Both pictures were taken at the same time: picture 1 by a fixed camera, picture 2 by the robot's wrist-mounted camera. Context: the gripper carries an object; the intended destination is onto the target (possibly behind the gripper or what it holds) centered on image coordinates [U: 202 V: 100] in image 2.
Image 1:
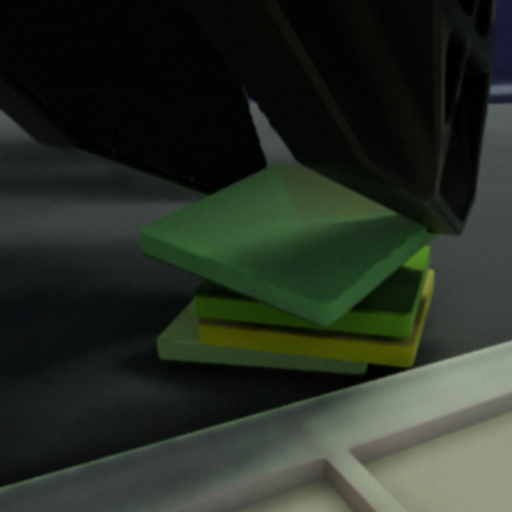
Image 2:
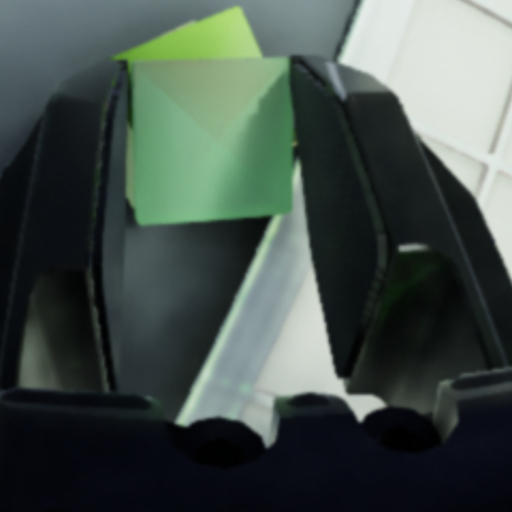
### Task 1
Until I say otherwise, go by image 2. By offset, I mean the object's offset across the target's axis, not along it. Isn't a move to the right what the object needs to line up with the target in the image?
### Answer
No
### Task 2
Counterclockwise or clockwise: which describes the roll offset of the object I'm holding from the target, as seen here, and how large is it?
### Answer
Clockwise, 21°.
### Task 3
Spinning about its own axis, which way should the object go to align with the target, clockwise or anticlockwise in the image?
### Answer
It should go anticlockwise.
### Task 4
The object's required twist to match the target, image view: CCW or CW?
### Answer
CCW
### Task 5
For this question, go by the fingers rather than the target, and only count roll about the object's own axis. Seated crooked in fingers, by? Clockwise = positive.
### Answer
-2°
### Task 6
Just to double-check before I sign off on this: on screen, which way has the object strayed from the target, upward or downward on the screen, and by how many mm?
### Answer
Downward, 6.8 mm
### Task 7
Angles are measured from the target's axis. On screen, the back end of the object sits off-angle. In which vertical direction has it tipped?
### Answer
Down
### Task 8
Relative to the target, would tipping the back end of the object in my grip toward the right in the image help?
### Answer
No
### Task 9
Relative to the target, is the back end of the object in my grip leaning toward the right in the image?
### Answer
Yes
